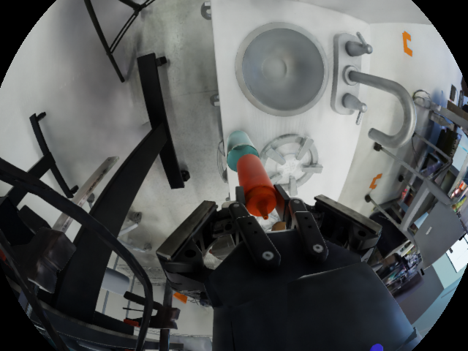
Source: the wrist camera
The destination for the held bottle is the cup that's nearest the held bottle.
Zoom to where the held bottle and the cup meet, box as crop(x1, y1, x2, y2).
crop(210, 90, 370, 250)
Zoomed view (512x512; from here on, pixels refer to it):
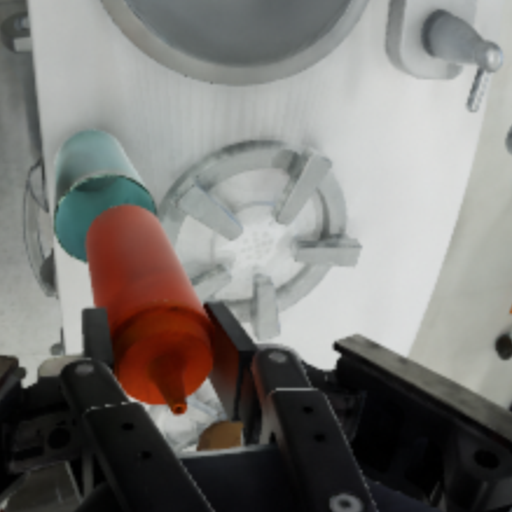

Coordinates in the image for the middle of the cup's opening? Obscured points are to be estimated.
[105, 222]

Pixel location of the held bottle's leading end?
[124, 241]

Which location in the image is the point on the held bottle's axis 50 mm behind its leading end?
[143, 298]

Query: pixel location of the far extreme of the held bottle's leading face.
[134, 275]

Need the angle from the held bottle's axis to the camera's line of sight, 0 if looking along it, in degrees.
25 degrees

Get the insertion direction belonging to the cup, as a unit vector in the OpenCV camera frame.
[-0.09, -0.58, 0.81]

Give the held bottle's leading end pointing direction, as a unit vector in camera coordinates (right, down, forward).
[-0.05, -0.45, 0.89]

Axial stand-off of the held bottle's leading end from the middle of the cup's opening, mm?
15.2 mm

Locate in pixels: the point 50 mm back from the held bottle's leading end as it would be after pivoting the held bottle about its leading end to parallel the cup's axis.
[146, 316]

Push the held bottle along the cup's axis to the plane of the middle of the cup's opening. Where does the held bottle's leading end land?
[119, 223]

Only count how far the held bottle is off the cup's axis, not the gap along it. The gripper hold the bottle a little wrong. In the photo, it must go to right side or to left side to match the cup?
Left side

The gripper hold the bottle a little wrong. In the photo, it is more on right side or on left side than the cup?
Right side

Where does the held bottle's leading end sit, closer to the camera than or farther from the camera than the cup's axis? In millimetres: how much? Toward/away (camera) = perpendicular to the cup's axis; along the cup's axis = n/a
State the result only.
Farther, 2.7 mm

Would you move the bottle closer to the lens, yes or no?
Yes

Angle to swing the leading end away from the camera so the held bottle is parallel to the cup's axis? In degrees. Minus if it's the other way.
-9

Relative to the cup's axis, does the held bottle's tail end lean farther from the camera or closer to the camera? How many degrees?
Closer, 9 degrees
